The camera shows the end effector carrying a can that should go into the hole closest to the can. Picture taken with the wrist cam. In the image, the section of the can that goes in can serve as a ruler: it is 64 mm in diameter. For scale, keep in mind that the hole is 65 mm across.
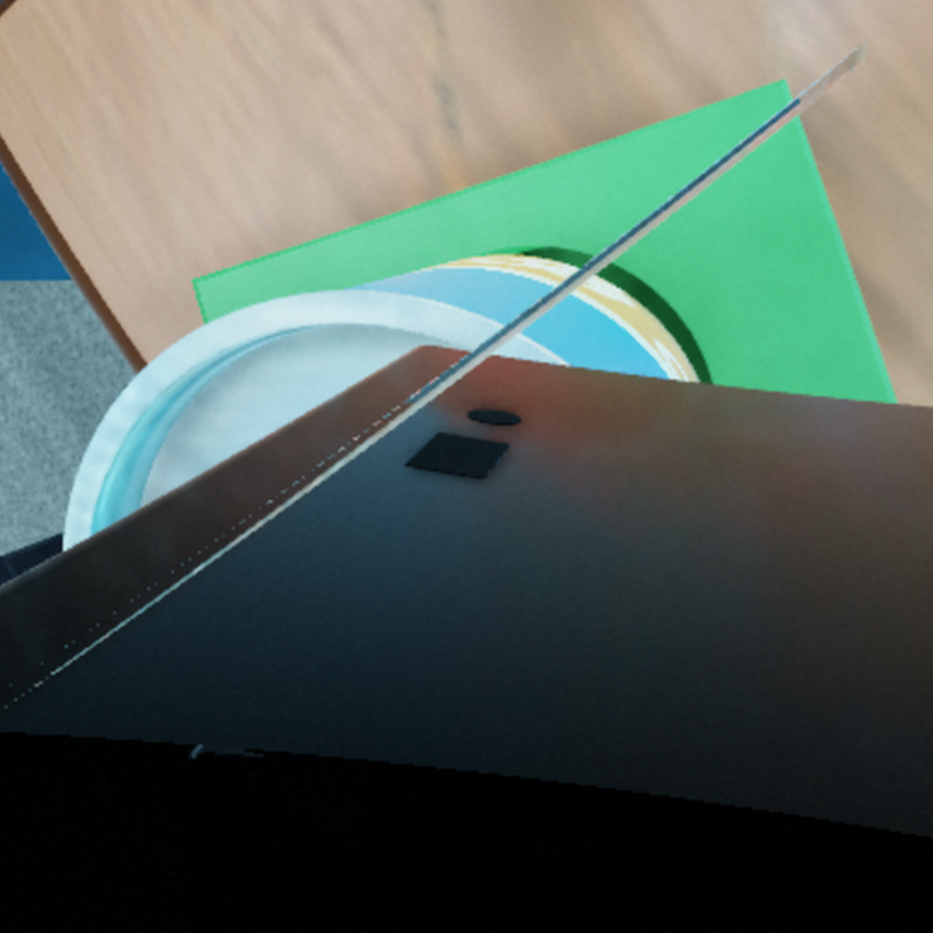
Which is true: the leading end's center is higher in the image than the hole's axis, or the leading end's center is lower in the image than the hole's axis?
Lower
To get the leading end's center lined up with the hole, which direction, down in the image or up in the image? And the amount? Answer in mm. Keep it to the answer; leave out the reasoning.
Up, 1.0 mm
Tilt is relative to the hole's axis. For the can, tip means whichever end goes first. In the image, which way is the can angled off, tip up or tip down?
Tip up
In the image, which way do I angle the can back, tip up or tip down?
Tip down
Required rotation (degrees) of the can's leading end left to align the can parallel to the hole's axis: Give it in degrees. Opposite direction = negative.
0.5
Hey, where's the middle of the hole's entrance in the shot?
(535, 426)
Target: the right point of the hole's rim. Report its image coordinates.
(718, 428)
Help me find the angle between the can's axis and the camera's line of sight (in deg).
16.3°
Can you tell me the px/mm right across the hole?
5.6
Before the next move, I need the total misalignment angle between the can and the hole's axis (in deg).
3.0°
